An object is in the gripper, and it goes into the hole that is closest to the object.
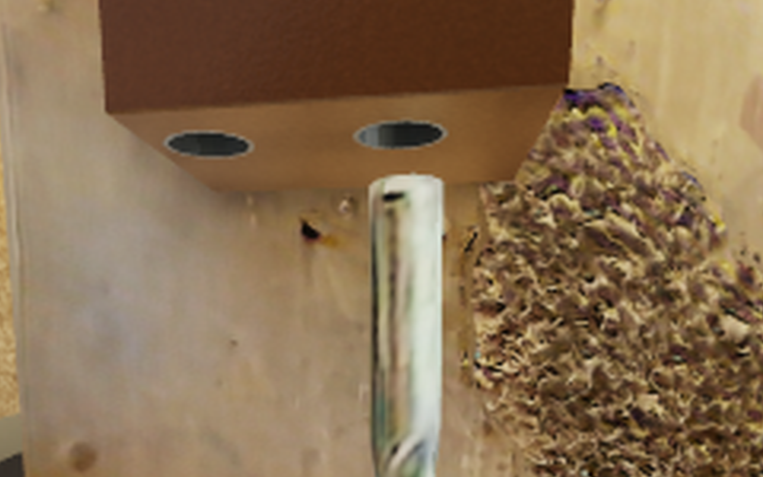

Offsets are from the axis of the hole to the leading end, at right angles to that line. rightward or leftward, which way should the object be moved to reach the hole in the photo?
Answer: leftward
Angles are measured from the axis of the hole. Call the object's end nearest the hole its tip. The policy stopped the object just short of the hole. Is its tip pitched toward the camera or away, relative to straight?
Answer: Its tip is pitched away from the camera.
